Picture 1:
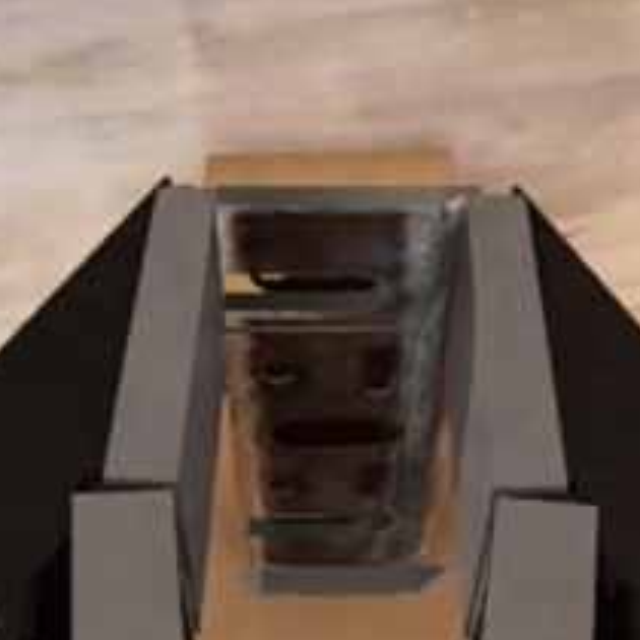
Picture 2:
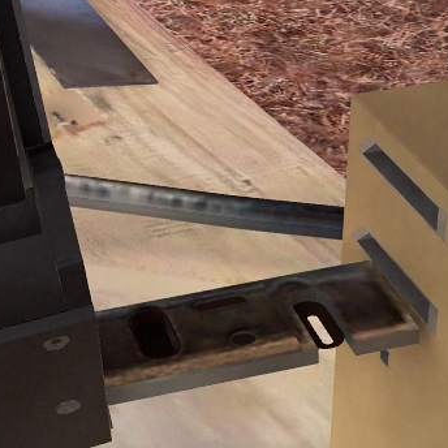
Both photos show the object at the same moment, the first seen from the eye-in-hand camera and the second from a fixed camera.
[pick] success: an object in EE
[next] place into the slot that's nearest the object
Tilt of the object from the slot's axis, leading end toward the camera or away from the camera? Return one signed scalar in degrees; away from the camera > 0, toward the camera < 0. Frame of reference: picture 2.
-5
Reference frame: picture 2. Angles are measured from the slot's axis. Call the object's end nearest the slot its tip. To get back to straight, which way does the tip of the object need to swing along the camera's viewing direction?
Away from the camera
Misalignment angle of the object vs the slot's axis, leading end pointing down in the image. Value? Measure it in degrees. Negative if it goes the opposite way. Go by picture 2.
-1
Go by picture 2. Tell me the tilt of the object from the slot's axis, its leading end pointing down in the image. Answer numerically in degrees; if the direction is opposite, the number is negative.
-1
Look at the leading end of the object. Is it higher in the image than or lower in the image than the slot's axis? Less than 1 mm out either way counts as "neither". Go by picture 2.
Lower
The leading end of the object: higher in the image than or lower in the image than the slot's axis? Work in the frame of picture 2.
Lower
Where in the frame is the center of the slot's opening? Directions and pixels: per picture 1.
[355, 581]
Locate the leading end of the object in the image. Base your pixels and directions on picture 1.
[340, 560]
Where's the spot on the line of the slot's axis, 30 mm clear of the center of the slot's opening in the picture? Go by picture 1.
[348, 497]
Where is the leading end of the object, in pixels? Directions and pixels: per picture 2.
[388, 293]
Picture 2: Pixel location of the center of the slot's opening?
[391, 270]
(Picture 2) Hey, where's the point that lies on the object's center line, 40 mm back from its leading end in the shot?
[157, 339]
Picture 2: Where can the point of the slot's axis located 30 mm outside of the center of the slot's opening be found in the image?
[223, 299]
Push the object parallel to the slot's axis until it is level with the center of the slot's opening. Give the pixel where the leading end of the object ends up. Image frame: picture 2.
[395, 292]
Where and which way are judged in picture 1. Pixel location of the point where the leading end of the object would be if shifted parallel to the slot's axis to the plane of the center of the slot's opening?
[340, 563]
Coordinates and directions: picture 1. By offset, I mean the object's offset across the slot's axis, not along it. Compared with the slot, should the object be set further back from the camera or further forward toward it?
Further forward
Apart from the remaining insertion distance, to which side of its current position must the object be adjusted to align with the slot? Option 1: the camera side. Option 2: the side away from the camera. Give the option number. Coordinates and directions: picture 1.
1
